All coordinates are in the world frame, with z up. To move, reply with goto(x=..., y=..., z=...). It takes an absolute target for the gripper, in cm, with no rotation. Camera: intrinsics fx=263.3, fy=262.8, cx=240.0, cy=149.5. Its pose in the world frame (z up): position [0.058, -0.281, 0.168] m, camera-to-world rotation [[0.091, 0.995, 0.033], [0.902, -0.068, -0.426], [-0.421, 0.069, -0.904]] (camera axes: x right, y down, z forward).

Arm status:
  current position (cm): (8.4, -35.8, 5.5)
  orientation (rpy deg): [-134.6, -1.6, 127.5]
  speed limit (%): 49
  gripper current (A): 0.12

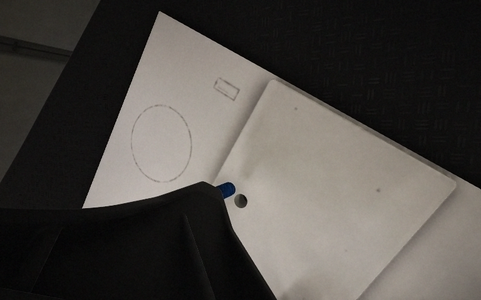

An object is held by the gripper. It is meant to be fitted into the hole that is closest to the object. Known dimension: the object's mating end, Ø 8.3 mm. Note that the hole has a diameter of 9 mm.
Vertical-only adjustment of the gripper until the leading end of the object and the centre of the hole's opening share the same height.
goto(x=8.4, y=-35.8, z=4.3)
